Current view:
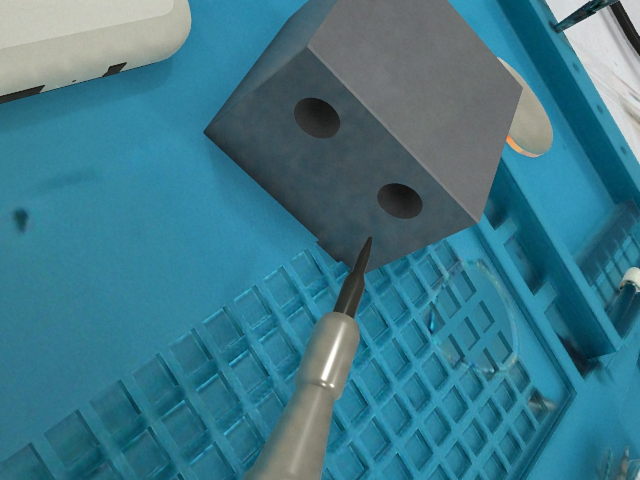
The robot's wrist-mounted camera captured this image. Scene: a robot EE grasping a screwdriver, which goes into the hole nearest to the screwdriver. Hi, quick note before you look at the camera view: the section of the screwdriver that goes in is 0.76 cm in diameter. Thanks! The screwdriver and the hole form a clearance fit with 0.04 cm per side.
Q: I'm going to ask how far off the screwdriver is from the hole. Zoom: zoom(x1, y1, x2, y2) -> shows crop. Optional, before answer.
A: zoom(220, 120, 510, 410)
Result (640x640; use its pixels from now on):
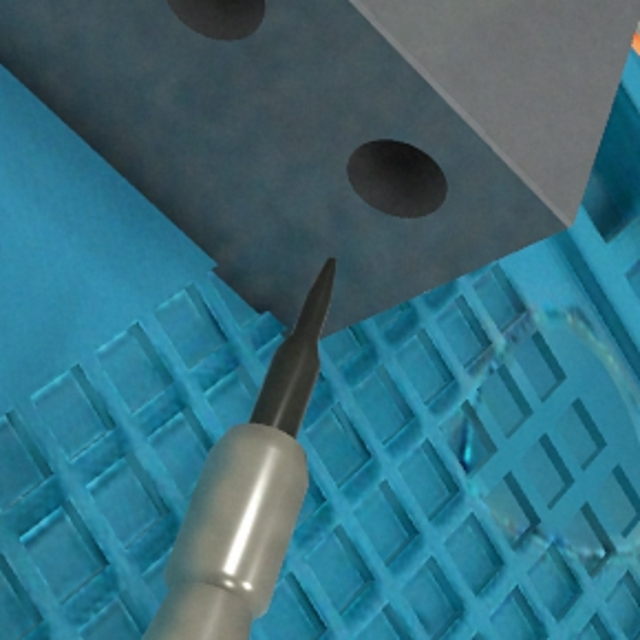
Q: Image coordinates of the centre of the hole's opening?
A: (396, 179)
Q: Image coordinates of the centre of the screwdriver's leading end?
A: (332, 260)
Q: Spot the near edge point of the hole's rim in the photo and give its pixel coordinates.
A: (412, 145)
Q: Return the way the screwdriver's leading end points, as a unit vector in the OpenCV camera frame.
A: [0.31, -0.76, 0.57]
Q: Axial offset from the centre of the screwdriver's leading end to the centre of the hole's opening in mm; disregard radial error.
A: 9 mm
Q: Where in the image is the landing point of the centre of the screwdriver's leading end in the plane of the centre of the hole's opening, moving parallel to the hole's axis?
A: (365, 186)
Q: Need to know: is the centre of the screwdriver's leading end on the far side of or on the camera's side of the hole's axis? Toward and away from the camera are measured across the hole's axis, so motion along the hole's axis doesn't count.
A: far side
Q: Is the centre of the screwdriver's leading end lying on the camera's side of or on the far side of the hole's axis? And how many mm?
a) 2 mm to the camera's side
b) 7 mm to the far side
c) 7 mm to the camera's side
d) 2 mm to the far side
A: d
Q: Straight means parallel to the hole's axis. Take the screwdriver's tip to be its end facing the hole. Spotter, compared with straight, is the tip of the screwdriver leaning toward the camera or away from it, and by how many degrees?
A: Toward the camera, 5°
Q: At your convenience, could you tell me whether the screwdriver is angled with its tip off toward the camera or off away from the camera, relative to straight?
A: Toward
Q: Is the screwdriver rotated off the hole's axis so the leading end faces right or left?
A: left
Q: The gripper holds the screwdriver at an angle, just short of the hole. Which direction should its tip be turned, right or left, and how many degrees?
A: Right, 4 degrees
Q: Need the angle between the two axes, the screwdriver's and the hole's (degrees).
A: 6
